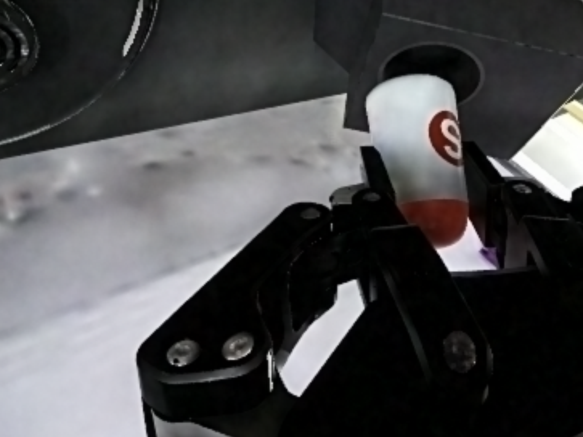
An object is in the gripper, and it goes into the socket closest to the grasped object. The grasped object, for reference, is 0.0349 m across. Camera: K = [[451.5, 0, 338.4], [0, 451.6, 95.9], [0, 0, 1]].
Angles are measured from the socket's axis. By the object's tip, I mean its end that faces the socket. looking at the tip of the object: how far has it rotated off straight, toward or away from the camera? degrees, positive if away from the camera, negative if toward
-14°

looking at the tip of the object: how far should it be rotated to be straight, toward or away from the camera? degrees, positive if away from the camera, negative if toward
+14°

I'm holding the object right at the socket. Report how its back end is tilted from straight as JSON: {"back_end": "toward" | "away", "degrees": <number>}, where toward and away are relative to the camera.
{"back_end": "away", "degrees": 14}

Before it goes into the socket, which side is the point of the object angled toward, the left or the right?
It's angled toward the left.

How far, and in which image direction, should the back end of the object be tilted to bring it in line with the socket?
8° to the left

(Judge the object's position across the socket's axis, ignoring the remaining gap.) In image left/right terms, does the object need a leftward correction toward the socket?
No
